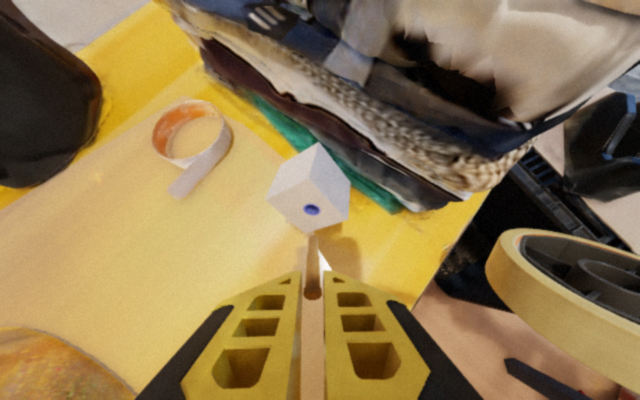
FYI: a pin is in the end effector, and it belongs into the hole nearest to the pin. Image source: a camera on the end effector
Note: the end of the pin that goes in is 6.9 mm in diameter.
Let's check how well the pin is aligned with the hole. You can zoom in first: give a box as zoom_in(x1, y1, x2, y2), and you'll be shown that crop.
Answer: zoom_in(250, 200, 370, 320)
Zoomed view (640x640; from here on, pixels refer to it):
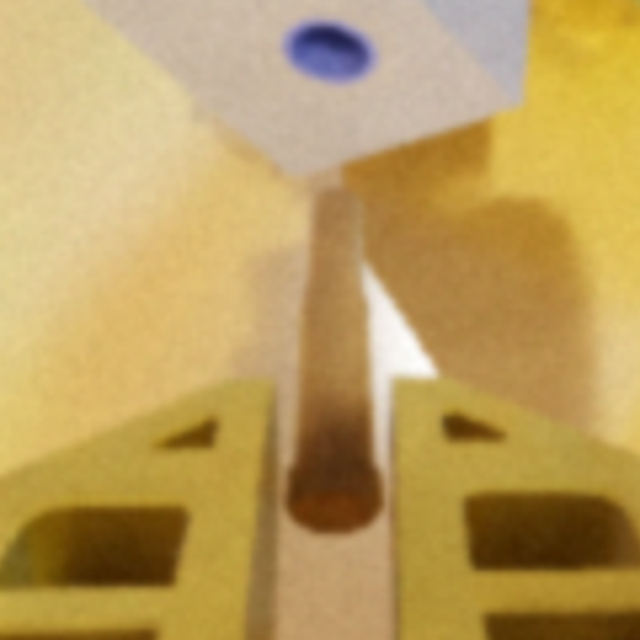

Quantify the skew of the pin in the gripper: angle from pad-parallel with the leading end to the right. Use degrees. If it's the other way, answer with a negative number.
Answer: 0

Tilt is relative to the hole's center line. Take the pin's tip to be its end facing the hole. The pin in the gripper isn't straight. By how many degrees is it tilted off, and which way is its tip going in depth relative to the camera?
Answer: 12°, tip away from the camera

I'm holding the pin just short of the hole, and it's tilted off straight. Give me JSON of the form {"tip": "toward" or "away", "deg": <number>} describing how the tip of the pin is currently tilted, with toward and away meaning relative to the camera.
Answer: {"tip": "away", "deg": 12}

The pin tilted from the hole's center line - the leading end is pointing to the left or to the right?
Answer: Left

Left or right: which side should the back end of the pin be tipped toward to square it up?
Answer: Left

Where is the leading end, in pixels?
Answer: (335, 201)

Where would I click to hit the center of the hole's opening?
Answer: (329, 52)

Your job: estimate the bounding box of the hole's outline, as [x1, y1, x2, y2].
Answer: [290, 25, 368, 77]

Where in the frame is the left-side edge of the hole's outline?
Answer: (291, 43)

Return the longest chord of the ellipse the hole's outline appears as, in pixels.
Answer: 79 px

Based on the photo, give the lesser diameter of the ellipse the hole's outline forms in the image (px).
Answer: 50 px

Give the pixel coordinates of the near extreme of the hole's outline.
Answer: (334, 27)

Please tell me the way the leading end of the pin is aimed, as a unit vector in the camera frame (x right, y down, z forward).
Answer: [-0.03, -0.59, 0.80]

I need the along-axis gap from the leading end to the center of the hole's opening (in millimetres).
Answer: 20.8 mm

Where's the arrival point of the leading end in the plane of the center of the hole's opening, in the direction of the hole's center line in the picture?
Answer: (364, 58)
